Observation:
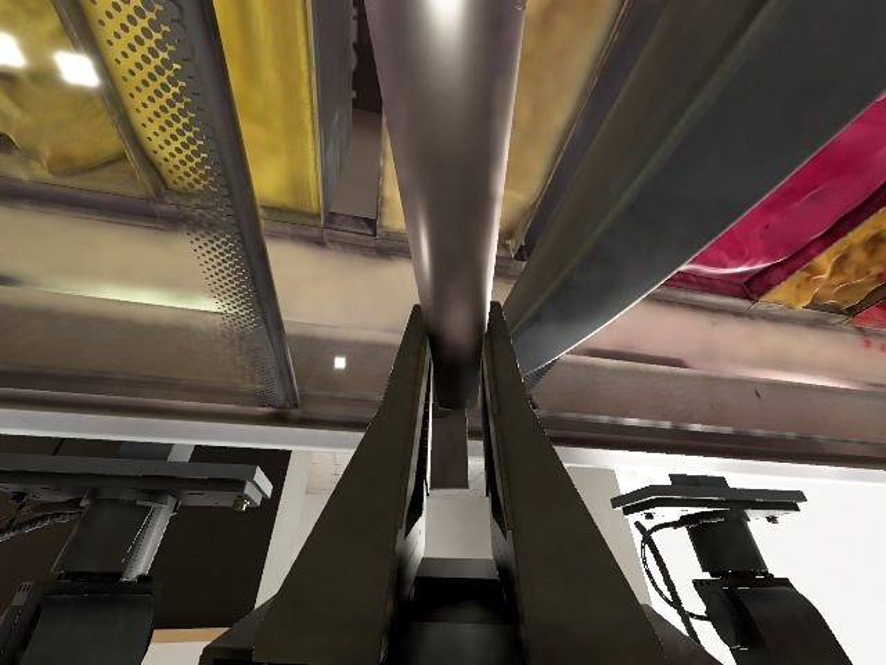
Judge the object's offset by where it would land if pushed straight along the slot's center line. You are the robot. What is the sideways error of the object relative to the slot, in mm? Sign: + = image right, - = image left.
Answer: +10 mm
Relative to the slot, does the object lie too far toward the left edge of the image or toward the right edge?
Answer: It lies too far toward the right edge.
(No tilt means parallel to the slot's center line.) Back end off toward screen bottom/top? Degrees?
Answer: Toward screen top, 8°
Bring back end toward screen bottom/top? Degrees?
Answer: Toward screen bottom, 8°
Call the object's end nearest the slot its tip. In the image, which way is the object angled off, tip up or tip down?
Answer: Tip down
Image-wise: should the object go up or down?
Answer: Down
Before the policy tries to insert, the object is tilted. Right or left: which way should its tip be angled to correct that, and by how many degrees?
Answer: Left, 14 degrees
